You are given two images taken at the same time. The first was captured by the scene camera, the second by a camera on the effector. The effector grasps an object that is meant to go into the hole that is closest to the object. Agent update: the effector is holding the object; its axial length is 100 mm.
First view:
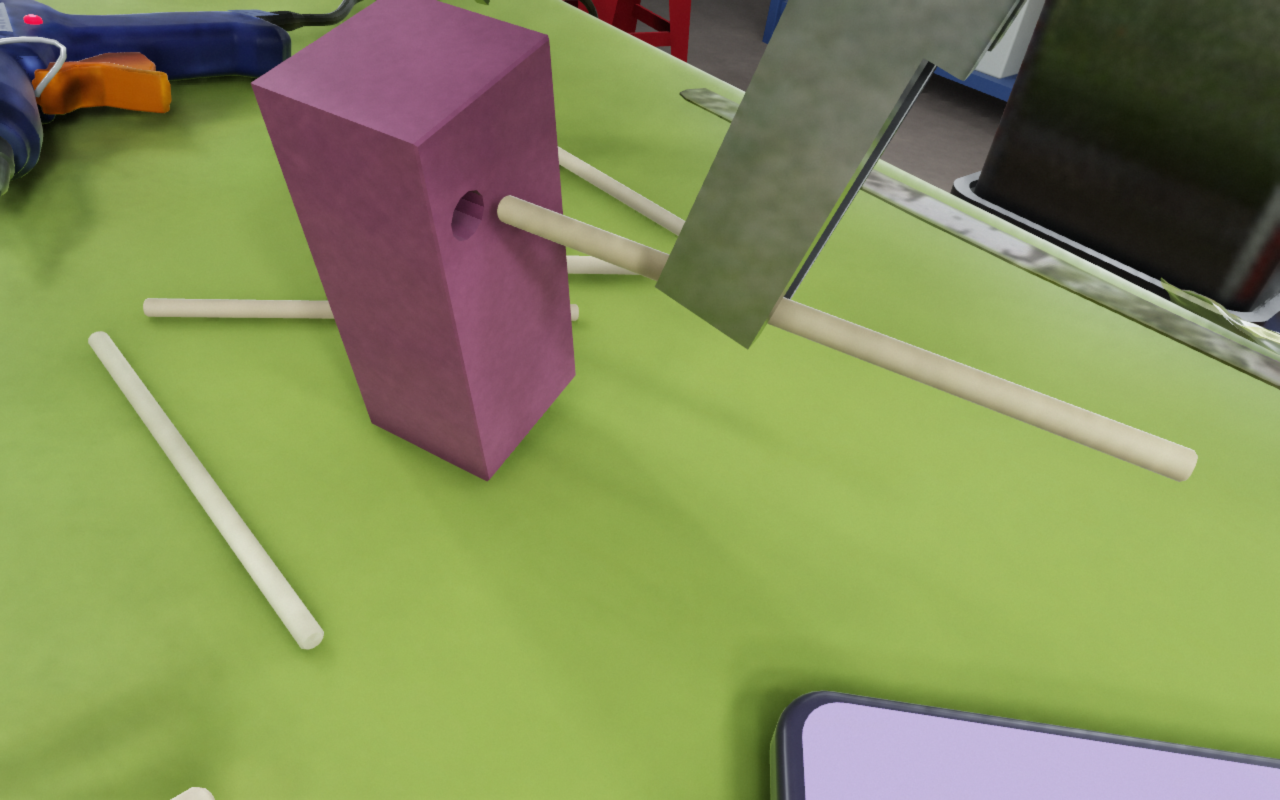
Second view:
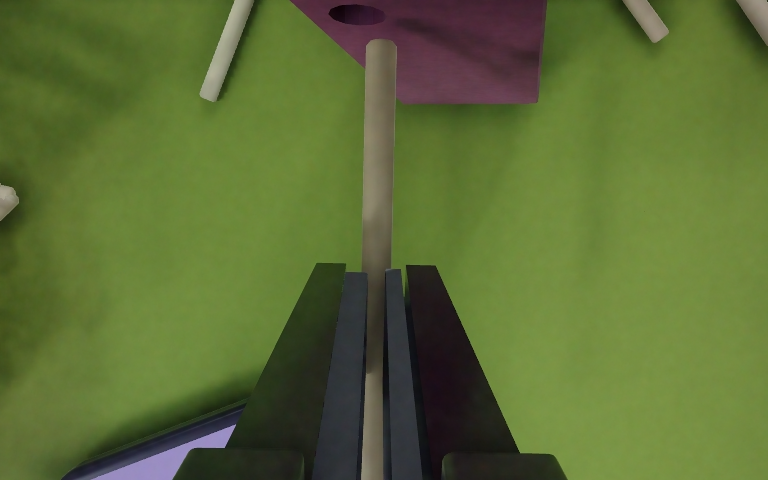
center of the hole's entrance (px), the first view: (468, 215)
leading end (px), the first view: (503, 207)
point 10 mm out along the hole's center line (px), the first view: (522, 237)
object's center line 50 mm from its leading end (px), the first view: (808, 323)
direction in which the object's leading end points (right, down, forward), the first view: [-0.88, -0.38, 0.30]
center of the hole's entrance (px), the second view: (357, 15)
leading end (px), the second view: (381, 42)
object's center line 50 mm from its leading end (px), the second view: (373, 403)
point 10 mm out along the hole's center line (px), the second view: (354, 88)
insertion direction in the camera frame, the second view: [0.05, -1.00, -0.05]
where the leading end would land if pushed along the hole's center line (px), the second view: (382, 12)
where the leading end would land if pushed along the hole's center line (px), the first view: (482, 199)

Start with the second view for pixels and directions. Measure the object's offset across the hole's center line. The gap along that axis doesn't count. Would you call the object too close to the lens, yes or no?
Yes

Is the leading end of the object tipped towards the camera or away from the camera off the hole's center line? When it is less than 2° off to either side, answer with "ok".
ok

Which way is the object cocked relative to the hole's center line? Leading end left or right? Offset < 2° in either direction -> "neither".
neither

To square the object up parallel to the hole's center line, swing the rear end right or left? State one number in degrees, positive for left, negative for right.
1
